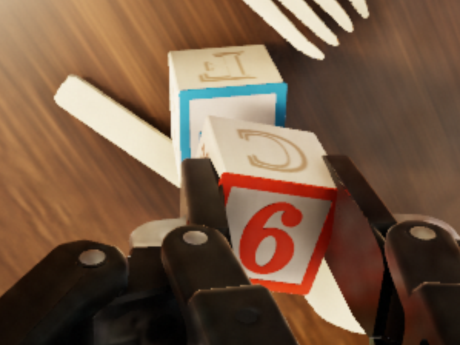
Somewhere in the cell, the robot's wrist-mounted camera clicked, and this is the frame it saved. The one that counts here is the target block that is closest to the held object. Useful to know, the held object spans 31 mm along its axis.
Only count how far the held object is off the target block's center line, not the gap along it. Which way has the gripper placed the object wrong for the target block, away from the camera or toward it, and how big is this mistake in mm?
Away from the camera, 6 mm.
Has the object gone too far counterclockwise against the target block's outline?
No
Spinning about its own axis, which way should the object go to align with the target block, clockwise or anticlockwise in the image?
It should go anticlockwise.
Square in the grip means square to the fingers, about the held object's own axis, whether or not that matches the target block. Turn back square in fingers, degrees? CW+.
-11°
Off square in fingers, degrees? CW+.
+11°
